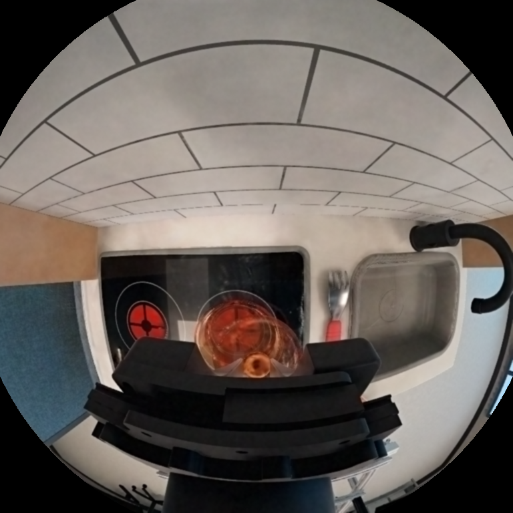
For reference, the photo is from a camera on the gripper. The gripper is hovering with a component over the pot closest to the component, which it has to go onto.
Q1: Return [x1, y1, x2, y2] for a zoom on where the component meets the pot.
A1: [160, 280, 350, 470]
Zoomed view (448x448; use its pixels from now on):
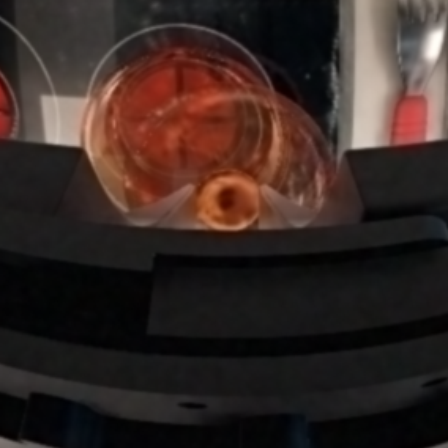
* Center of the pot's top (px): (183, 150)
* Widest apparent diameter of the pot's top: 202 px
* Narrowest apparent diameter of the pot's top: 180 px
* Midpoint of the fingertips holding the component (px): (225, 194)
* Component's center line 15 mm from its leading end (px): (227, 194)
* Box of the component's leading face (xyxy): [124, 81, 333, 274]
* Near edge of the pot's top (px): (193, 52)
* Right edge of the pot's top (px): (285, 159)
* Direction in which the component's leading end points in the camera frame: [0.02, 0.24, 0.97]
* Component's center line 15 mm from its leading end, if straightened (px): (228, 201)
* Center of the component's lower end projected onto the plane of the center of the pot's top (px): (228, 171)
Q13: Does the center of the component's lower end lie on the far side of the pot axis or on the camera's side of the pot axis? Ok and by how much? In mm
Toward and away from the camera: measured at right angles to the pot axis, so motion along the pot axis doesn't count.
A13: 7.5 mm to the far side
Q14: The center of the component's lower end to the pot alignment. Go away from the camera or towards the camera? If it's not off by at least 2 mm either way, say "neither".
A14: Towards
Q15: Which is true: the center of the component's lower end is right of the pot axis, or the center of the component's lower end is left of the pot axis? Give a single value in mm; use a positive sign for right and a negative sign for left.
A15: +19.5
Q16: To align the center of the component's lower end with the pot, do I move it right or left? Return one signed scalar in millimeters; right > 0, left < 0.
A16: -19.5
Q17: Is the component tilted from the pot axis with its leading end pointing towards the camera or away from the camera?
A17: Away
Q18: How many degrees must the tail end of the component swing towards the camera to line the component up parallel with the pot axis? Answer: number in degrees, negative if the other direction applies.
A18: -11
